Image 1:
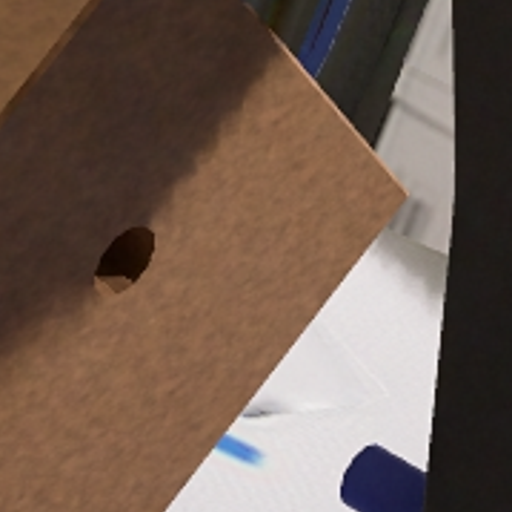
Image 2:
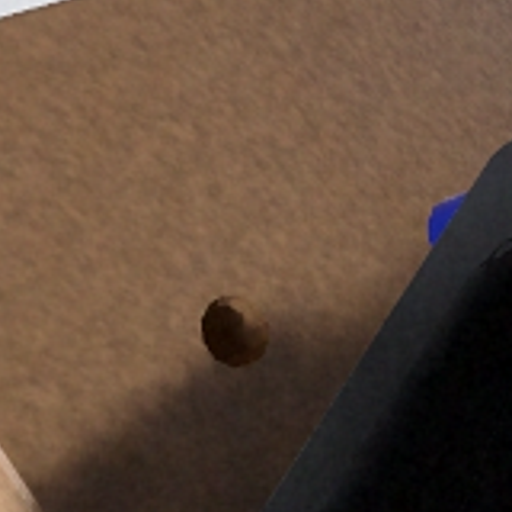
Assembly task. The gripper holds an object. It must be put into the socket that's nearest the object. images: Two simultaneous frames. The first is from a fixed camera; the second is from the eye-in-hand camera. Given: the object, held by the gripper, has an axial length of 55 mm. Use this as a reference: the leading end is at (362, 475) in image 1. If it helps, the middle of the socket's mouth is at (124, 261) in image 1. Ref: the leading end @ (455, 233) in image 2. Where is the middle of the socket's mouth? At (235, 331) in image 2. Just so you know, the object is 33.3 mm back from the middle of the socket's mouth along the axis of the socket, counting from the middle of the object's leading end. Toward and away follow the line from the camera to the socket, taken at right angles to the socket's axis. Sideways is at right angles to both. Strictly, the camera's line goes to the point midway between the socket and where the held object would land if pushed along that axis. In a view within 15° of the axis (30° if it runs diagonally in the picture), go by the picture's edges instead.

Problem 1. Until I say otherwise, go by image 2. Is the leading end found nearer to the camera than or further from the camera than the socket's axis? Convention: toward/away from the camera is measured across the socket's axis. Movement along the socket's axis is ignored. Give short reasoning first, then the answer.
Image 2: leading end at (455, 233), socket at (235, 331)
Image 1: leading end at (362, 475), socket at (124, 261)
Let g be the gap along the axis, d the offset away from image 2's camera, and s the offset downward in image 2
s ≈ 0.4 mm
In image 2 it looks 19.7 mm out along the axis: 0.54 g + 0.84 d = 19.7
In image 1 it looks 27.8 mm out along the axis: 0.85 g - 0.08 d - 0.53 s = 27.8
Solving: g = 33.2 mm, d = 2.1 mm
So: further
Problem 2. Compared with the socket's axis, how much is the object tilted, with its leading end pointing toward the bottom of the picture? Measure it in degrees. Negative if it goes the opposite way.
-5
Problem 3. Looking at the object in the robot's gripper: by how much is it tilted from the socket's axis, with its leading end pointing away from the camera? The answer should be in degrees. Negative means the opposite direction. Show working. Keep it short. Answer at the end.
If it were straight, the object would be seen about 46° from end-on
It's seen about 40° from end-on
Its rear end leans 46 - 40 = 6° nearer to the camera, so its leading end points further from the camera
So: 6
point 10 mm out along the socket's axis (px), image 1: (195, 316)
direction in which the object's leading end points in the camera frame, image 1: [-0.68, -0.32, 0.66]
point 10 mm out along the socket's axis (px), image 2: (287, 306)
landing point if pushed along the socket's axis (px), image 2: (252, 327)
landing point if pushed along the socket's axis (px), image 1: (109, 274)
